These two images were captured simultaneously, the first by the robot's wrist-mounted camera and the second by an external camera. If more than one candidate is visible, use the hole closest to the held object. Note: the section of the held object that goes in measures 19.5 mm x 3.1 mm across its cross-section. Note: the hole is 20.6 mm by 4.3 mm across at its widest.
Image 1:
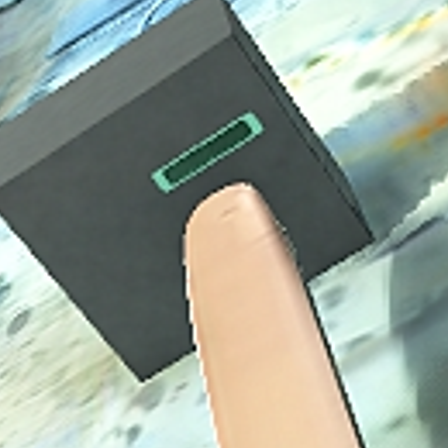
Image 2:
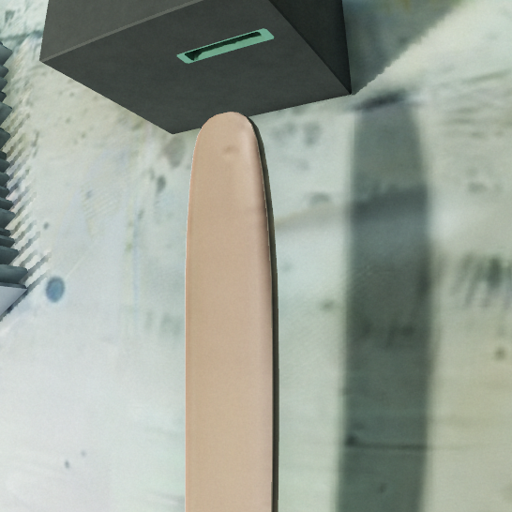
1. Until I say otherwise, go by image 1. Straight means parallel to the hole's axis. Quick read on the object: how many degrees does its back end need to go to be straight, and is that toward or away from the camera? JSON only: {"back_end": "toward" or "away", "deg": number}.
{"back_end": "toward", "deg": 3}

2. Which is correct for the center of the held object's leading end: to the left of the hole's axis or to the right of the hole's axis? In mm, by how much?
right, 0.2 mm

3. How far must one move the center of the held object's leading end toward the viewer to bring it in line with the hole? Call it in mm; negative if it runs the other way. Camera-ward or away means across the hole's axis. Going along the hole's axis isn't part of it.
2.4

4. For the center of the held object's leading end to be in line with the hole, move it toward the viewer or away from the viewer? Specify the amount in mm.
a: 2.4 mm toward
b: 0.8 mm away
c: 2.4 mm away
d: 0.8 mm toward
a

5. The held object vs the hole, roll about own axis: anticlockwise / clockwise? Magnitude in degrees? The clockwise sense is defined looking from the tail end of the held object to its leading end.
clockwise, 2°
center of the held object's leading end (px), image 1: (219, 198)
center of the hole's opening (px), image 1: (207, 152)
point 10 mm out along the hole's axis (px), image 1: (212, 173)
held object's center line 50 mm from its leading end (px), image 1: (261, 343)
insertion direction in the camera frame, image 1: [-0.09, -0.47, 0.88]
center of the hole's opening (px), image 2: (224, 46)
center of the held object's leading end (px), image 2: (226, 115)
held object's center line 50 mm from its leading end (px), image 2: (231, 337)
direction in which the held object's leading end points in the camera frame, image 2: [-0.01, -0.98, 0.21]
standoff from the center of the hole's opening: 17.0 mm
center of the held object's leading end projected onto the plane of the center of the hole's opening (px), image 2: (226, 51)
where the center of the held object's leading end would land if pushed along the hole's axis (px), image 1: (210, 162)
